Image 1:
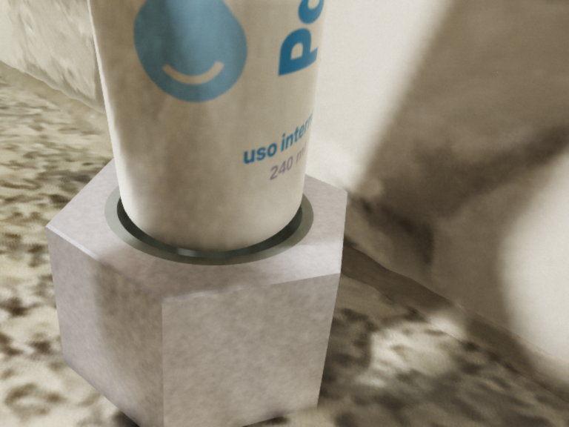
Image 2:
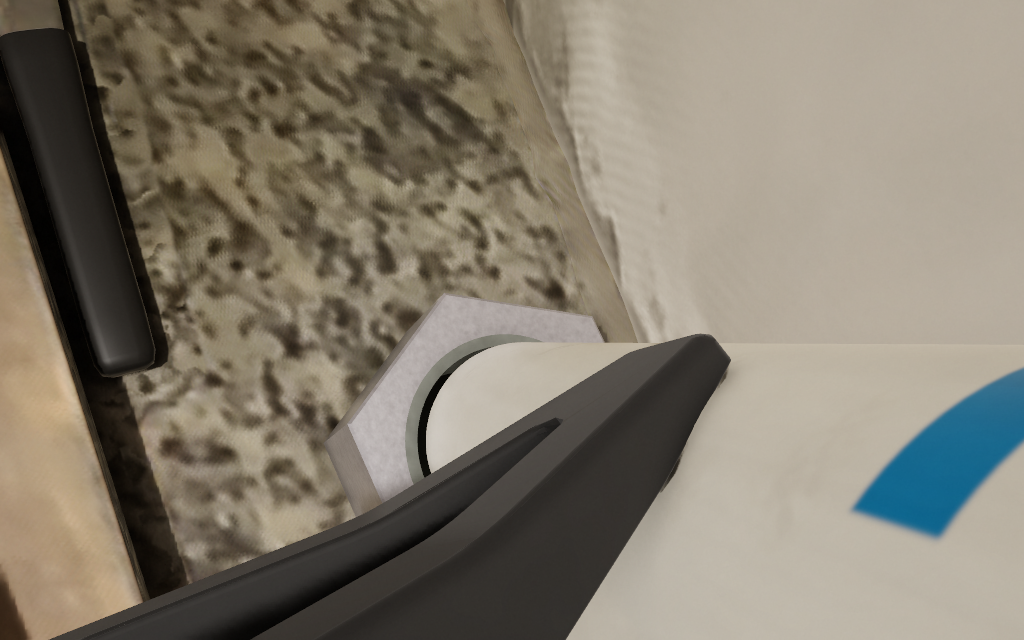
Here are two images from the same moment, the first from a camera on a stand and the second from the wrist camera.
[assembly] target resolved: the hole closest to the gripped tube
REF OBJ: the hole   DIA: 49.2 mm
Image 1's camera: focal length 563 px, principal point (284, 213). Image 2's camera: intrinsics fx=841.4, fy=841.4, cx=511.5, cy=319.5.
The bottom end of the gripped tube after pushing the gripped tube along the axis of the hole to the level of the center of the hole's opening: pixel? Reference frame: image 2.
(513, 441)
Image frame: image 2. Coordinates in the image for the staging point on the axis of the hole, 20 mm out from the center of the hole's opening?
(541, 431)
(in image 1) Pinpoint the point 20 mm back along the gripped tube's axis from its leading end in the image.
(212, 121)
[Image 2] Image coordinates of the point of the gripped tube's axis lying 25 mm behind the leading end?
(547, 451)
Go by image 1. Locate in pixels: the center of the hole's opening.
(211, 205)
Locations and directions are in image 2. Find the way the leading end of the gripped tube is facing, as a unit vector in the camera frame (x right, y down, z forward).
[-0.20, 0.02, 0.98]
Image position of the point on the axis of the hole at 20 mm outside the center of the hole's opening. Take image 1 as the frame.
(214, 136)
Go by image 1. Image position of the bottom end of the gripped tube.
(213, 184)
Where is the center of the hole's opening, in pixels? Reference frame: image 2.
(513, 441)
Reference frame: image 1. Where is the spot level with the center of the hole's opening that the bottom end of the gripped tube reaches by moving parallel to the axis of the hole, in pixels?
(212, 205)
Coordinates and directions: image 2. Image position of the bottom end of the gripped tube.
(522, 438)
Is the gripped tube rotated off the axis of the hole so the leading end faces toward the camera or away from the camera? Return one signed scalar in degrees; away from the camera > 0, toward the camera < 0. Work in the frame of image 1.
+14
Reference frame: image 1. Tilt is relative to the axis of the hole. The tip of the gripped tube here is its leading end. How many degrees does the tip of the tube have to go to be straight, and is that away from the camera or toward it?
14°, toward the camera
